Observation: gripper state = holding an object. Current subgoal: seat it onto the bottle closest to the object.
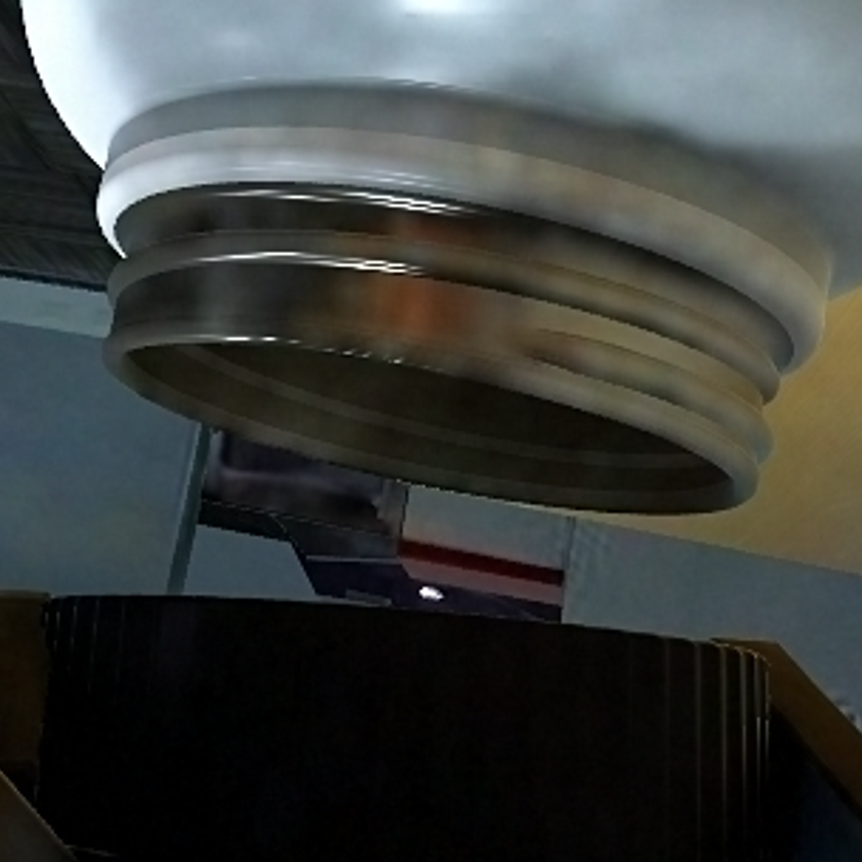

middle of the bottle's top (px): (411, 436)
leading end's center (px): (388, 629)
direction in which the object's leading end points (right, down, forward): [0.09, -0.97, 0.24]
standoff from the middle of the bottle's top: 16.4 mm
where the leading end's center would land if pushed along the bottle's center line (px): (420, 465)
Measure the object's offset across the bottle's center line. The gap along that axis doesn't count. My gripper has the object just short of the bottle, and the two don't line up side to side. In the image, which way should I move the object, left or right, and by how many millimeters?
Left, 1.4 mm
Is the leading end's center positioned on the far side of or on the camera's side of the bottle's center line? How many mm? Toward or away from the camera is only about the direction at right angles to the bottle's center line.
far side, 15.6 mm
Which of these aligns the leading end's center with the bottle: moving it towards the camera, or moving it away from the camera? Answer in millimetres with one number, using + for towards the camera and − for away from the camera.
15.6
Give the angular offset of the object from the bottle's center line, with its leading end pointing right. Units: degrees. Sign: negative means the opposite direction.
-9
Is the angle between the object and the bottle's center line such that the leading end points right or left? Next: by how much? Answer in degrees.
left, 9°
